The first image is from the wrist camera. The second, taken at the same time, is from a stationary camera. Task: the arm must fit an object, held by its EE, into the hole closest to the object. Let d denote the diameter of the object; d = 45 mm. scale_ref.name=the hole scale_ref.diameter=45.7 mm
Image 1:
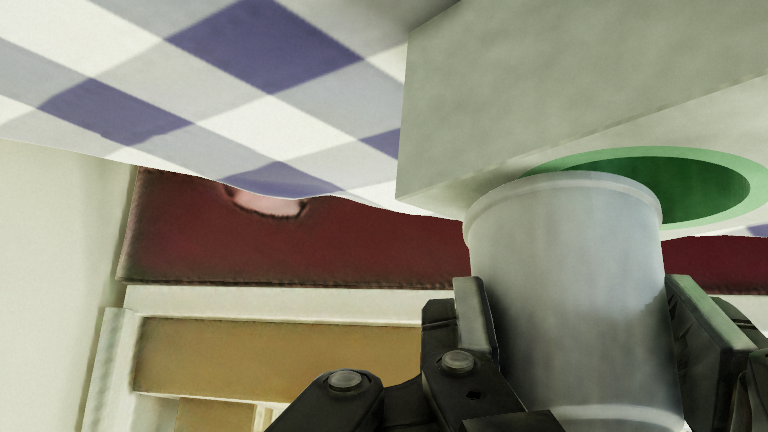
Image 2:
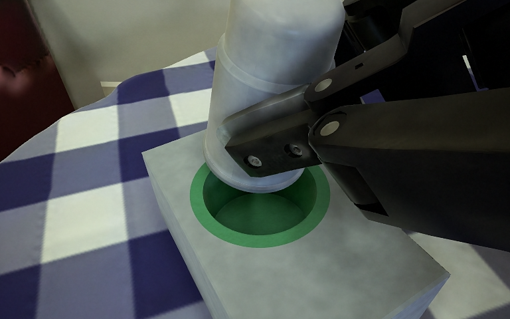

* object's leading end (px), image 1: (559, 221)
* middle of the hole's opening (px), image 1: (636, 195)
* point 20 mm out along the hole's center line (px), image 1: (638, 282)
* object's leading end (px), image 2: (255, 149)
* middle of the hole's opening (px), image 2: (259, 187)
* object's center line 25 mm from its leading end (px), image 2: (265, 106)
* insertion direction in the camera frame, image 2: [0.02, 0.73, 0.69]
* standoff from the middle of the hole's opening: 5.0 mm
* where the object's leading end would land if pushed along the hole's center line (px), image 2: (255, 157)
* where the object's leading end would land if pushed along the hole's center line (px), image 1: (559, 201)

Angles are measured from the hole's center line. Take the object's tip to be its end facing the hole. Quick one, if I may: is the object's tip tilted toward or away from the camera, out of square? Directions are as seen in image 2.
Away

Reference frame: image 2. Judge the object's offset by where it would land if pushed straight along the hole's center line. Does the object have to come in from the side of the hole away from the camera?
Yes

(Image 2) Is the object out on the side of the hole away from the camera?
Yes

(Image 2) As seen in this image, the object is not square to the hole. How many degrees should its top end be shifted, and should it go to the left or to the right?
10 degrees, to the left

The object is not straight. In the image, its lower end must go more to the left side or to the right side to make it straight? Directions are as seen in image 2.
right

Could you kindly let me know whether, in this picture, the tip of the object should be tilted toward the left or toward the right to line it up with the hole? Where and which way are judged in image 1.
The tip should be tilted toward the right.

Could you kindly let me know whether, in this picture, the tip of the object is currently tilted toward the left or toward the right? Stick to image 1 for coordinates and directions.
The tip is tilted toward the left.

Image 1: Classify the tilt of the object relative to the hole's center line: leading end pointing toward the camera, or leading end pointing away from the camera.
away

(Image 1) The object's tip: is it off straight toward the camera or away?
Away, by 11°.

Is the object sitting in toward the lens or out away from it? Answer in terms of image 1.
out

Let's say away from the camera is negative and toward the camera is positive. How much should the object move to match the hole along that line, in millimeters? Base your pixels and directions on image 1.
+4.0 mm
